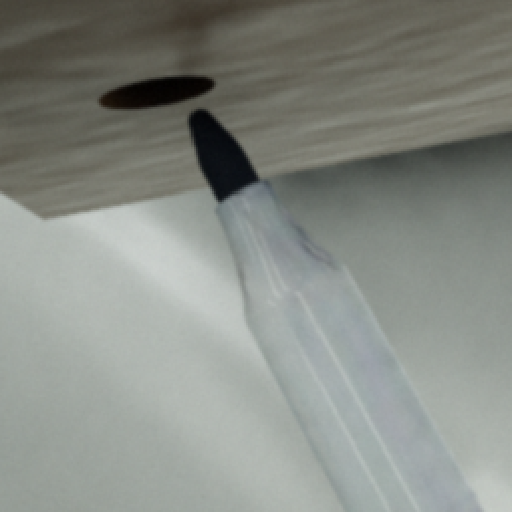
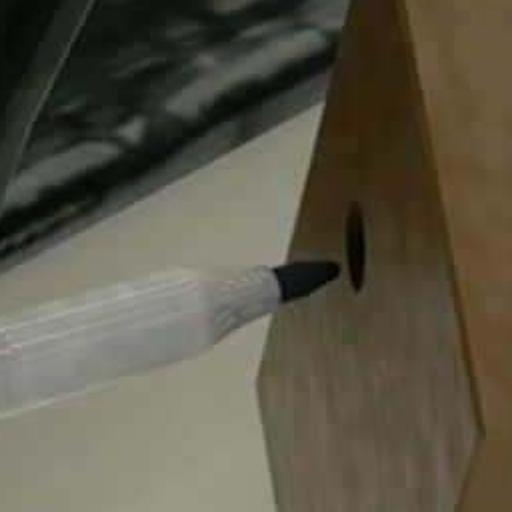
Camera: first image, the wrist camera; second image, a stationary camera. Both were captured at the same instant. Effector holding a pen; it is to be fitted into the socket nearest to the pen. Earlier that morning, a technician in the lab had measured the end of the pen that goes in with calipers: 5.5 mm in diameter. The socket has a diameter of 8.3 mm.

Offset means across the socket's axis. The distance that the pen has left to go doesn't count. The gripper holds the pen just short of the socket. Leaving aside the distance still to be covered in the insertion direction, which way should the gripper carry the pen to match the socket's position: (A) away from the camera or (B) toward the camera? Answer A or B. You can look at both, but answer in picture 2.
A

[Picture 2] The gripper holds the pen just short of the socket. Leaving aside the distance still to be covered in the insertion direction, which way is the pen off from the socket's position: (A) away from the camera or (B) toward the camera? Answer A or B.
B

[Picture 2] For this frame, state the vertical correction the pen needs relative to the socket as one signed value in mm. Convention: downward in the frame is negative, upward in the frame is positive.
+1.8 mm

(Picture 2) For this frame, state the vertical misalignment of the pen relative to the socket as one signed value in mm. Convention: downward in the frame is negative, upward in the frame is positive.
-1.8 mm

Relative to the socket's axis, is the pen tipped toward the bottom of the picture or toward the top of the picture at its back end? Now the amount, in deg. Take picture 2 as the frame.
13° down

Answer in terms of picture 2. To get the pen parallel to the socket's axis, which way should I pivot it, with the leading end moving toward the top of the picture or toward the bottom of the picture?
Down

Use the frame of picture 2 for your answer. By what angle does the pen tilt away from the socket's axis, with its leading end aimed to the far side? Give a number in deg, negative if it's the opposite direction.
11
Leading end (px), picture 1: [195, 110]
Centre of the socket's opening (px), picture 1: [157, 93]
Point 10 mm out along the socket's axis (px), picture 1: [184, 229]
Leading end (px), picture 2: [340, 267]
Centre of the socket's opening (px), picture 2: [355, 246]
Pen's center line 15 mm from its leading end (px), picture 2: [186, 312]
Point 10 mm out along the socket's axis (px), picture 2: [244, 250]
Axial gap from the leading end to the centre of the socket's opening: 1.8 mm
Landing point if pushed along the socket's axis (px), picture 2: [360, 266]
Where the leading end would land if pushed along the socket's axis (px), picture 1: [190, 86]

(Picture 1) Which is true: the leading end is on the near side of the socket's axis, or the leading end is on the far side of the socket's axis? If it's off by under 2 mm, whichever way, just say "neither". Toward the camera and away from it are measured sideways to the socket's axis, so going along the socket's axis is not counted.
neither
